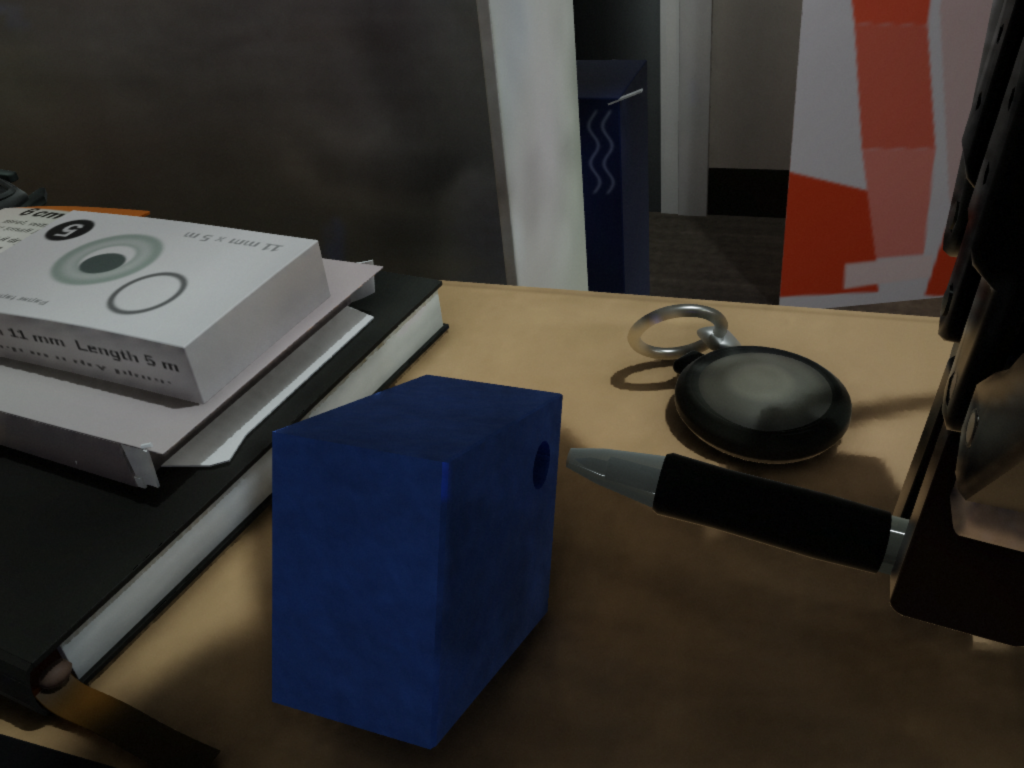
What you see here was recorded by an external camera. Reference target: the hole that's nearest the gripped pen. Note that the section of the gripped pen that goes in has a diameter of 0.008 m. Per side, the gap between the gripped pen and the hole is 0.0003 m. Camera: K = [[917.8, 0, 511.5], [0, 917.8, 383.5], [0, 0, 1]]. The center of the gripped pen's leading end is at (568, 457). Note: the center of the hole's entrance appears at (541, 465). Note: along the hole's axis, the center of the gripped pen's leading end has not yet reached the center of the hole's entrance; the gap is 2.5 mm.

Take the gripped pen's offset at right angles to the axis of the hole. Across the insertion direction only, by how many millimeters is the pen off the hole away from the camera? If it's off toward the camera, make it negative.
+7.5 mm
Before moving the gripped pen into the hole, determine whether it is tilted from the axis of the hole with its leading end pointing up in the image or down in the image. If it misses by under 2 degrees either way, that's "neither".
Up
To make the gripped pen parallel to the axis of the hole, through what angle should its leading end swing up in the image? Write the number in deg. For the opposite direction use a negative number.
-5.5
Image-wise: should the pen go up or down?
Down
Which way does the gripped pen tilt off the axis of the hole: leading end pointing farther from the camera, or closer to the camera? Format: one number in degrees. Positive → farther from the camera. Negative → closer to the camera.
-6.8
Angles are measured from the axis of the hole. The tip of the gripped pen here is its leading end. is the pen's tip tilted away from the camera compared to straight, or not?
no
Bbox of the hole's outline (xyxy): [532, 440, 549, 489]
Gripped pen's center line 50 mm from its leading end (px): (849, 533)
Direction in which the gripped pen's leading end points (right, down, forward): [-0.94, -0.24, 0.24]
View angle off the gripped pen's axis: 80.5 degrees
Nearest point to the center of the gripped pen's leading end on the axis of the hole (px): (555, 467)
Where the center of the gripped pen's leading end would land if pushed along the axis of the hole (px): (555, 455)
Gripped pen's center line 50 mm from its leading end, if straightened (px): (857, 505)
